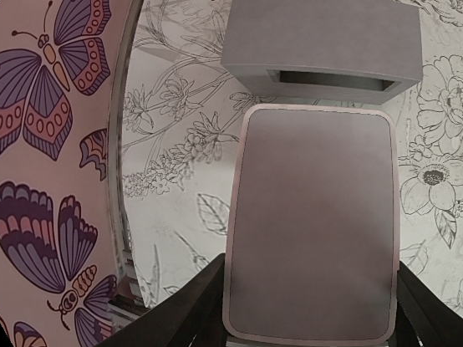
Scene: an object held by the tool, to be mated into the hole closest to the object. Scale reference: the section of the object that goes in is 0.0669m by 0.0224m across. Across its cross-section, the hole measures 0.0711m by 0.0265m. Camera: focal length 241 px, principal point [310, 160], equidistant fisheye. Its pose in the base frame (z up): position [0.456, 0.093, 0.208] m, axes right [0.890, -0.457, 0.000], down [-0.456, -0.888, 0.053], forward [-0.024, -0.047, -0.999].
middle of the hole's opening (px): [333, 80]
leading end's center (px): [319, 116]
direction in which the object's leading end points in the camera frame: [0.06, -0.94, 0.32]
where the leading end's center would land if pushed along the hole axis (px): [323, 62]
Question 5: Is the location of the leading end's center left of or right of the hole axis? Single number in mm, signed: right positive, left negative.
-6
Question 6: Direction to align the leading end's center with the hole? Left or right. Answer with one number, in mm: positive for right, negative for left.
6
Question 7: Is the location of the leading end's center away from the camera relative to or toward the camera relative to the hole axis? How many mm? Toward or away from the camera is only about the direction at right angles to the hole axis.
Unclear from this view: probably between 36 mm toward and 26 mm toward. A closer look or another angle would help.
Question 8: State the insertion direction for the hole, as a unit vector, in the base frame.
[0.52, 0.85, 0.00]
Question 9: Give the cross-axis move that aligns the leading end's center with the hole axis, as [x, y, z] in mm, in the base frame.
[6.8, -4.1, -30.7]
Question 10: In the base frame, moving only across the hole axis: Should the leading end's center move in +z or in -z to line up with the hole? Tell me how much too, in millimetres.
-z, 31 mm
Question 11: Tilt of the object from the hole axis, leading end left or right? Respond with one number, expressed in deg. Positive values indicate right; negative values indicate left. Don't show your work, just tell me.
-2
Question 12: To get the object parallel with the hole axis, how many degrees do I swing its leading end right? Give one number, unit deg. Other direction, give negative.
2
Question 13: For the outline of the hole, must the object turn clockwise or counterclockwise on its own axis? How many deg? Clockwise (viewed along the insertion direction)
clockwise, 1°
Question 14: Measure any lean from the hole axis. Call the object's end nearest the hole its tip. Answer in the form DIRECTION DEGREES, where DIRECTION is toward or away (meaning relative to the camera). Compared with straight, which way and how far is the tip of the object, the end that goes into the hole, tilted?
away 22
